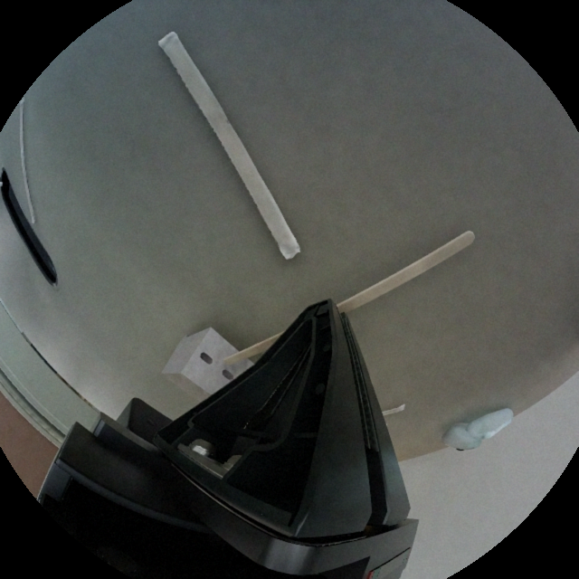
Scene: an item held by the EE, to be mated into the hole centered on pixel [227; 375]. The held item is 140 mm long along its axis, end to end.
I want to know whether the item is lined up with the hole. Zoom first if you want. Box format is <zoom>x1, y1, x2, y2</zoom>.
<zoom>180, 310, 280, 410</zoom>
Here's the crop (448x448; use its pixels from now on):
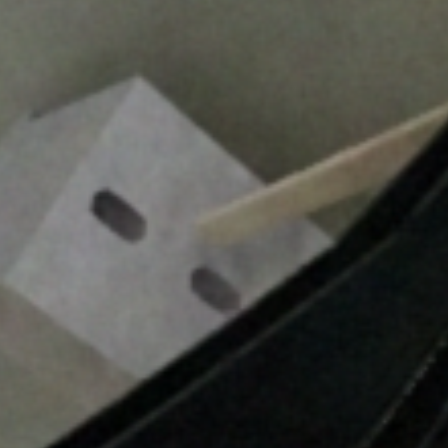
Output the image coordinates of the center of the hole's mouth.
(215, 291)
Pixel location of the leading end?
(202, 236)
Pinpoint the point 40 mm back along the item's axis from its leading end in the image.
(421, 139)
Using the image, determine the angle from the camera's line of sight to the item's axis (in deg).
40 degrees
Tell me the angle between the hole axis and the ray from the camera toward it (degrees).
30 degrees
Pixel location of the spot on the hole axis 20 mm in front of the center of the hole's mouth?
(298, 286)
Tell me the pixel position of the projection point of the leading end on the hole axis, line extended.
(231, 290)
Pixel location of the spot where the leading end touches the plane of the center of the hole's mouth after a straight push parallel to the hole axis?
(187, 237)
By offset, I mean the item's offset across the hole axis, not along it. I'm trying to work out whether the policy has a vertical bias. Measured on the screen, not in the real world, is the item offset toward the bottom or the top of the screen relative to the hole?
Top
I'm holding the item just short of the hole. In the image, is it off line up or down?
up
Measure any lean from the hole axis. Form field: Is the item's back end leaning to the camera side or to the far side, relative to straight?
The back end leans 9° to the far side.
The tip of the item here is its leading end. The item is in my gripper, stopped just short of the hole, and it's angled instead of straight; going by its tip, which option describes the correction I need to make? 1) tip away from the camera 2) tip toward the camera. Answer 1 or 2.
1
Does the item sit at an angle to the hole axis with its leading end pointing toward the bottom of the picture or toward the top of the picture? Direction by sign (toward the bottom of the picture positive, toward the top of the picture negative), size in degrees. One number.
10
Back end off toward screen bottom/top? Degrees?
Toward screen top, 10°
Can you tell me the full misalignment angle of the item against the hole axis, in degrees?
13 degrees
